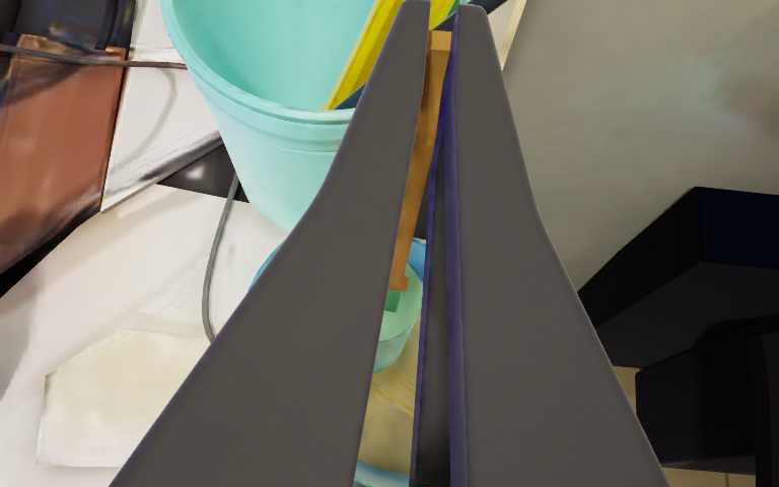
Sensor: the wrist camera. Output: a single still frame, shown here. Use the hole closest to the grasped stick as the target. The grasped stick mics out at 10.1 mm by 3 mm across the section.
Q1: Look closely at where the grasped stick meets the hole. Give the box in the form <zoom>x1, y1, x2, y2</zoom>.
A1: <zoom>320, 210, 490, 380</zoom>
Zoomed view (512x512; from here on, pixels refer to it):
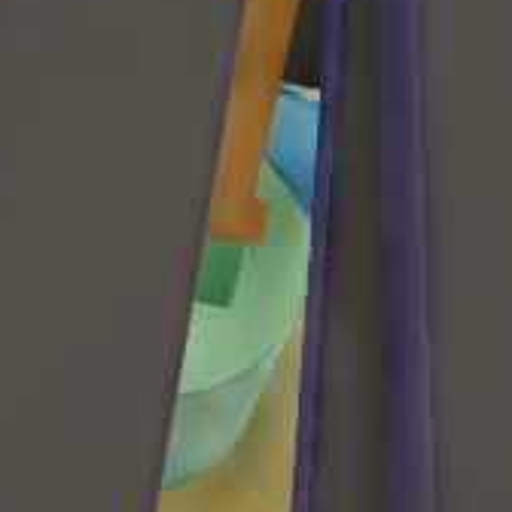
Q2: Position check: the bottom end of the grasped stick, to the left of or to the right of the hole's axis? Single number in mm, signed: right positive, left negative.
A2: 3.7
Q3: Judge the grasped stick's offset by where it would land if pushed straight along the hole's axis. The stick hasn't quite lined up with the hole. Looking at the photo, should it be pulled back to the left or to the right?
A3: It should be pulled back to the left.
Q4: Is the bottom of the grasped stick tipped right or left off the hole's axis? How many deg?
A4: 1° right
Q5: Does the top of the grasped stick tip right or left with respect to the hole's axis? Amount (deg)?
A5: 1° left
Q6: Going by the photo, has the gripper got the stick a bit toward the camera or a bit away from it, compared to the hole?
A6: A bit away from the camera, 2.1 mm.
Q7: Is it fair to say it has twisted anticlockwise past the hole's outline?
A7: Yes
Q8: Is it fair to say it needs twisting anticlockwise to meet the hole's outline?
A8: No
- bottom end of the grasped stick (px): (213, 225)
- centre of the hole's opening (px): (166, 254)
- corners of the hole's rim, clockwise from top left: (100, 199), (249, 233), (233, 310), (81, 275)
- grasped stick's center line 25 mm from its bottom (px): (227, 139)
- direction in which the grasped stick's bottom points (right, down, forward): [-0.05, 0.34, 0.94]
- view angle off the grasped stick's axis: 17°
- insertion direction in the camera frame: [-0.07, 0.33, 0.94]
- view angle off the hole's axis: 16°
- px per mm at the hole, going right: 10.4
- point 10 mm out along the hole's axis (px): (171, 225)
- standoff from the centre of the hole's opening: 6.2 mm
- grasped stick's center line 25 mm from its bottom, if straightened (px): (235, 140)
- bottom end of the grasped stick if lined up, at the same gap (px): (169, 237)
